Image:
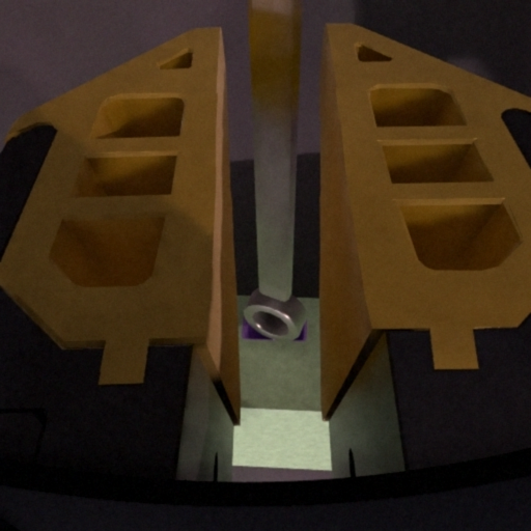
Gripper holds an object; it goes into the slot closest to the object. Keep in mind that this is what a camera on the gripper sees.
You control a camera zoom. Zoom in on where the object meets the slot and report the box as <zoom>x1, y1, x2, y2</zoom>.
<zoom>160, 140, 390, 370</zoom>
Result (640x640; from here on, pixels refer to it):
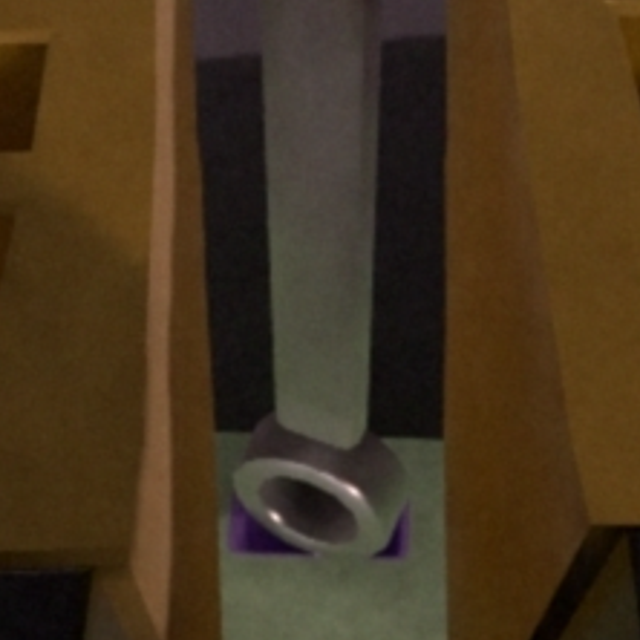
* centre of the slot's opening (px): (319, 522)
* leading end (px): (321, 527)
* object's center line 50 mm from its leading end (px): (321, 193)
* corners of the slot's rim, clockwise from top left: (239, 487), (403, 493), (401, 558), (233, 551)
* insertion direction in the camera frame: [0.02, 0.61, 0.79]
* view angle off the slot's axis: 32°
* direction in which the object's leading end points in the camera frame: [0.01, 0.60, 0.80]
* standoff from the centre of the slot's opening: 1.8 mm
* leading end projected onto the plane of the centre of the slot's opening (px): (321, 536)
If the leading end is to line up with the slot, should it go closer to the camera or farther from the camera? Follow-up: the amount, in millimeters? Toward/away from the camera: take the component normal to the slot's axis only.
farther, 1.7 mm
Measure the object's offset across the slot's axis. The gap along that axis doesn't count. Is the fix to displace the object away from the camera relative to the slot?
Yes
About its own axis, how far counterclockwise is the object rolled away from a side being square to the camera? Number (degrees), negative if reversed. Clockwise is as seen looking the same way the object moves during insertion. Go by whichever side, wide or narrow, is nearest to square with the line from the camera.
-23
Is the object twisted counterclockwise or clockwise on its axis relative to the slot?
clockwise
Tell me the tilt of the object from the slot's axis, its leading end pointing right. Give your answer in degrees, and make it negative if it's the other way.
-1
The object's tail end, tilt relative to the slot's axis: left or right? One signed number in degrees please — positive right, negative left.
1
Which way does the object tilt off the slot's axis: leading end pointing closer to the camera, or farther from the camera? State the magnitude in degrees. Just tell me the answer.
farther, 1°
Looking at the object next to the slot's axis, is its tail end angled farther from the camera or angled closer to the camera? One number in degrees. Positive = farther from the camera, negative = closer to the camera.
-1
